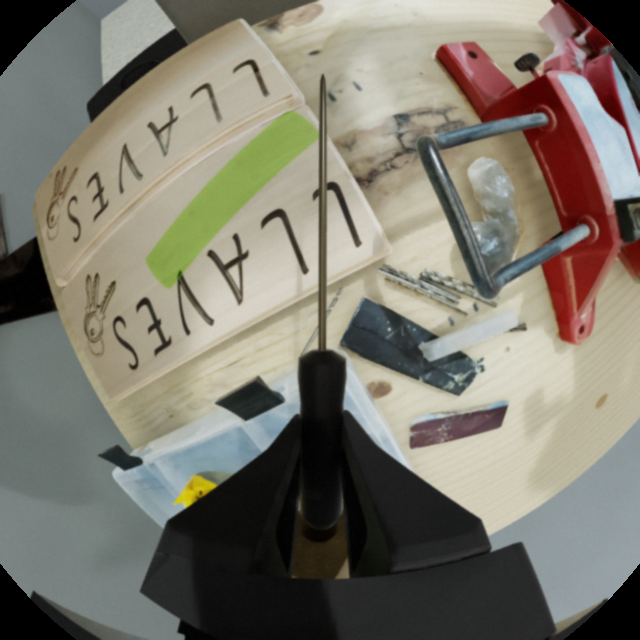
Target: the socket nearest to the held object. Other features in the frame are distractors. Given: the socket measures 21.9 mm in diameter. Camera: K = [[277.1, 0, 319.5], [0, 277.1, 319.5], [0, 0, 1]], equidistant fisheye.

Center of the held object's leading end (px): (321, 520)
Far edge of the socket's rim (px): (318, 513)
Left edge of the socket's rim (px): (299, 527)
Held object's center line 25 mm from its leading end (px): (321, 486)
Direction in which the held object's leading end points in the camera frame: [0.00, 0.99, 0.13]
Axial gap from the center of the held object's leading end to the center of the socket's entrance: 22.8 mm
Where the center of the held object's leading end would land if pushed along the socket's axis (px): (321, 542)
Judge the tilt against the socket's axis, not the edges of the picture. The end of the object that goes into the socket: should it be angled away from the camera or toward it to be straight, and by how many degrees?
Away from the camera, 5°
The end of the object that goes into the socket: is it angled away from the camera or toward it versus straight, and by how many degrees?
Toward the camera, 5°
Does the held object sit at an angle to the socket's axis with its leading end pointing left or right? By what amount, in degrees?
1 degree left
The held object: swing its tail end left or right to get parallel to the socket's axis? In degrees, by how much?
1 degree left
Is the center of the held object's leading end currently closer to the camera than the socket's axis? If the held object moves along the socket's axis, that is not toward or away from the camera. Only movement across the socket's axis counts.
Yes
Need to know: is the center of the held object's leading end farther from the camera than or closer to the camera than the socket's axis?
Closer
